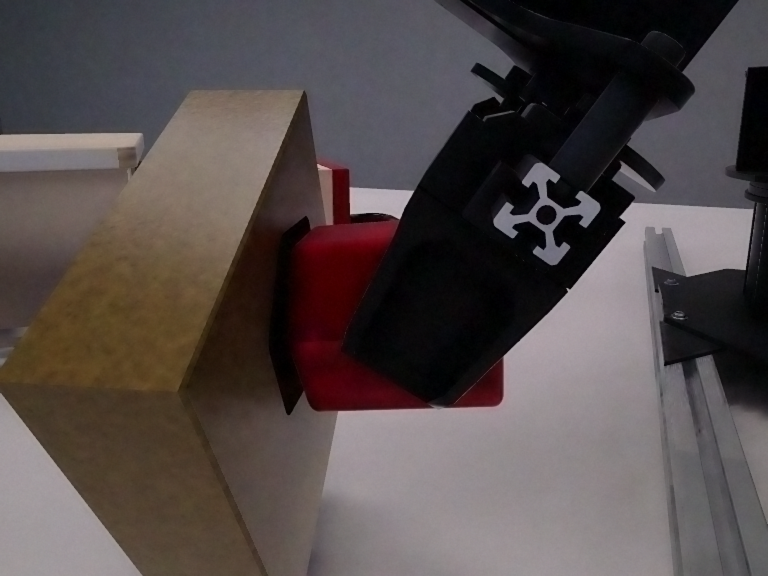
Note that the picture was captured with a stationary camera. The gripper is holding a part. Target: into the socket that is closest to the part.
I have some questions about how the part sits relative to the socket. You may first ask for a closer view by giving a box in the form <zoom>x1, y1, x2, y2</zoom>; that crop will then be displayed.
<zoom>110, 60, 520, 470</zoom>
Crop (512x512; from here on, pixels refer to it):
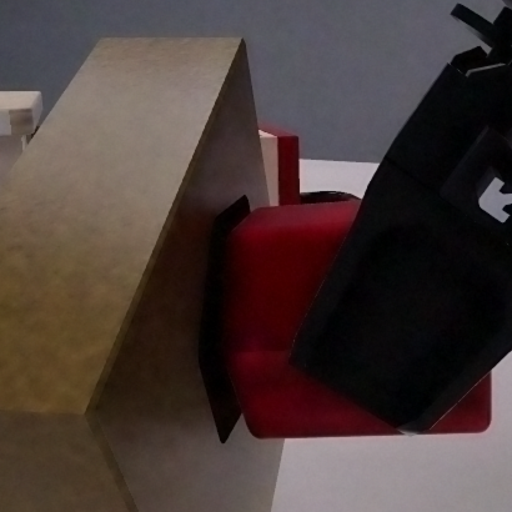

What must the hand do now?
Swing the part's back end 5° down in the image, pivoting on its leading end. Then guide it straight in.
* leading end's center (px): (250, 320)
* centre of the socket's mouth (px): (235, 315)
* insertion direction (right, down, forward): [-0.99, -0.03, 0.12]
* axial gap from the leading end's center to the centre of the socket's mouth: 2.9 mm
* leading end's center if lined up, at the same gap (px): (250, 316)
